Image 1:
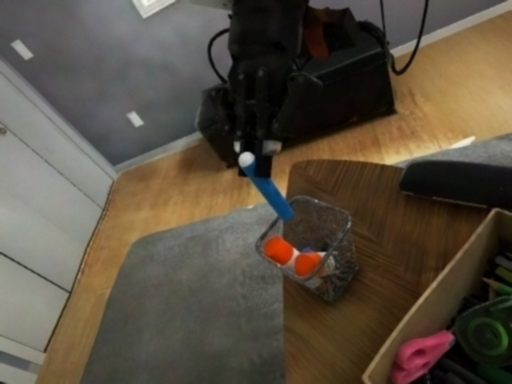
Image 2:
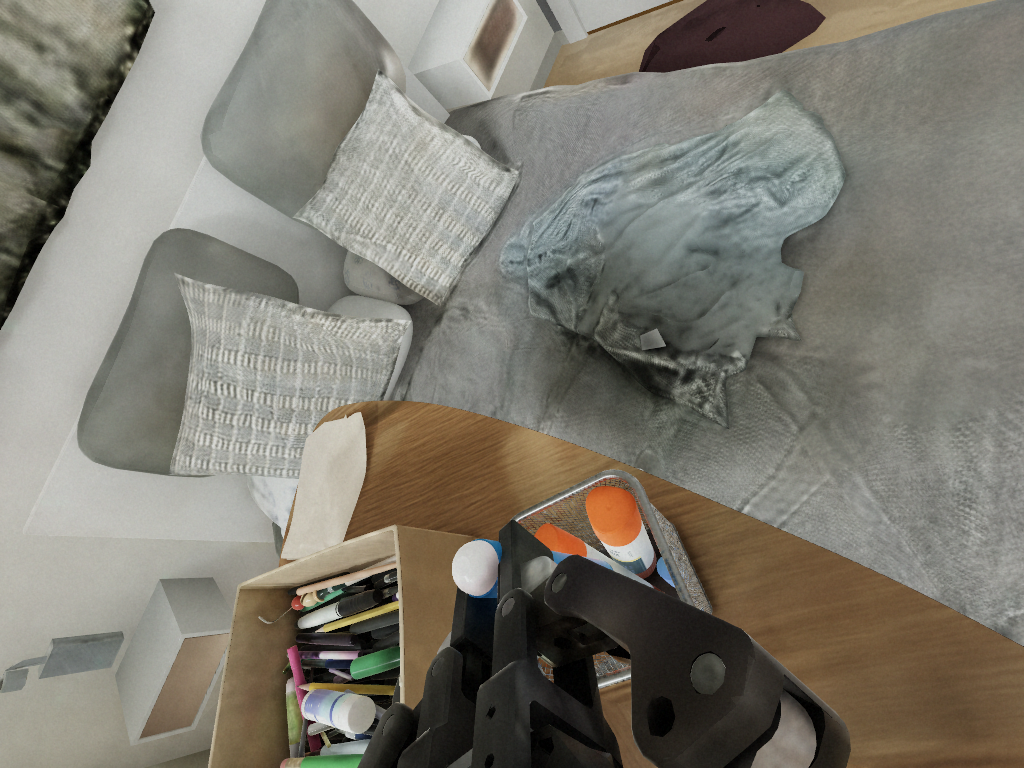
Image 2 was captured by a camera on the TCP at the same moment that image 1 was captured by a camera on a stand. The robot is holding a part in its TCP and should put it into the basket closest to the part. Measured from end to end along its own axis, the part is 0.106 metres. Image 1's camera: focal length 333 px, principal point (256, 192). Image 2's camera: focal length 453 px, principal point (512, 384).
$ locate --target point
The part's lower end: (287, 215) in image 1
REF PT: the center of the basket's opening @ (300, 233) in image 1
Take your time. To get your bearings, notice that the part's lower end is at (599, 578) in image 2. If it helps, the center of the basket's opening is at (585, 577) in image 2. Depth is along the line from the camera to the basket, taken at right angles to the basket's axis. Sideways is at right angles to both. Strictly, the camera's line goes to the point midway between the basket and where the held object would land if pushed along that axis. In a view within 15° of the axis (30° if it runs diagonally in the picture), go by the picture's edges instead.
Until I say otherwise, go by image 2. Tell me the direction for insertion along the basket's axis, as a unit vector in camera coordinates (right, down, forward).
[0.56, 0.35, 0.75]

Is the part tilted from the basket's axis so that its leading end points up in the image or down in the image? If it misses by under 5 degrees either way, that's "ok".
ok

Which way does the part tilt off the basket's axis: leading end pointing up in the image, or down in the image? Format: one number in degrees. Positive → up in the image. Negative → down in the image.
-1

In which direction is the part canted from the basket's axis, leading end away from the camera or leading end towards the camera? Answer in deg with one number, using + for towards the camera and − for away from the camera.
0

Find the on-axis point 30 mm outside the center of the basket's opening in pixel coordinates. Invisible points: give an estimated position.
(559, 575)

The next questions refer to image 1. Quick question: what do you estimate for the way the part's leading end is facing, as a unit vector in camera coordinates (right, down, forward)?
[0.48, 0.61, 0.63]

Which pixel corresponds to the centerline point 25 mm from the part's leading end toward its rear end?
(278, 202)

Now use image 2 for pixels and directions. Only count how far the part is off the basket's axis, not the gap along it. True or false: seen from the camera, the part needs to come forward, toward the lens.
False

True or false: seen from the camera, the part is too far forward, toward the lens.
True

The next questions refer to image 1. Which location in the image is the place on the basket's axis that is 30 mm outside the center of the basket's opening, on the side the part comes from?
(290, 219)

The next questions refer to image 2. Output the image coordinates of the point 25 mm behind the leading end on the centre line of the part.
(576, 576)

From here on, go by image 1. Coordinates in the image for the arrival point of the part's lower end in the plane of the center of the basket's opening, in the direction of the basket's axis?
(293, 224)

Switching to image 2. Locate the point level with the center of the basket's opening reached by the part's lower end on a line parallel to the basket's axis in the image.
(615, 579)

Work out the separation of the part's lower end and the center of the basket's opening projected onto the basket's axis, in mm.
20.4

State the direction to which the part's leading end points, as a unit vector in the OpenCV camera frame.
[0.56, 0.36, 0.75]

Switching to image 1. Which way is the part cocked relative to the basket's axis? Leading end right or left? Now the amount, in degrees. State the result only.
1 degree right
